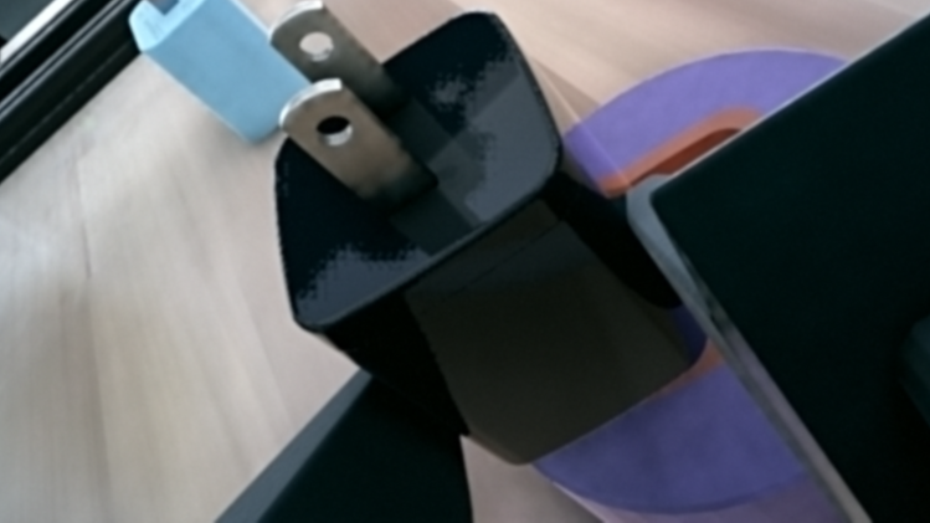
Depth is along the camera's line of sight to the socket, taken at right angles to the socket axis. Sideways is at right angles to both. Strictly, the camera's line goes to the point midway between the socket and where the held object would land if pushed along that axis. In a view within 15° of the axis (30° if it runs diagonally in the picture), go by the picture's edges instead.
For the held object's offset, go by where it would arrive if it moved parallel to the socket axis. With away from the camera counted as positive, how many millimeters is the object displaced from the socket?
-11.7 mm

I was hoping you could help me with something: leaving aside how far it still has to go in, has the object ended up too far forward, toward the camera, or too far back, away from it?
forward

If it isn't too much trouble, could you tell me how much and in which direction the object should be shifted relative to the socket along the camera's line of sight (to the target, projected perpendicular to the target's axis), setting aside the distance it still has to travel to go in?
11.7 mm away from the camera

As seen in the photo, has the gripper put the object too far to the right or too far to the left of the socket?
It has put it too far to the left.

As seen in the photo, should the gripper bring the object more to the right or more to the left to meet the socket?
It should bring it more to the right.

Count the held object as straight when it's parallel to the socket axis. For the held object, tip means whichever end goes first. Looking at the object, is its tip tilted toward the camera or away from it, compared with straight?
away

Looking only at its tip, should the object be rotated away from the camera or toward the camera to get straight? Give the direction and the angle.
Toward the camera, 6°

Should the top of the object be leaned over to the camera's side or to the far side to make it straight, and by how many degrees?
To the far side, 6 degrees.
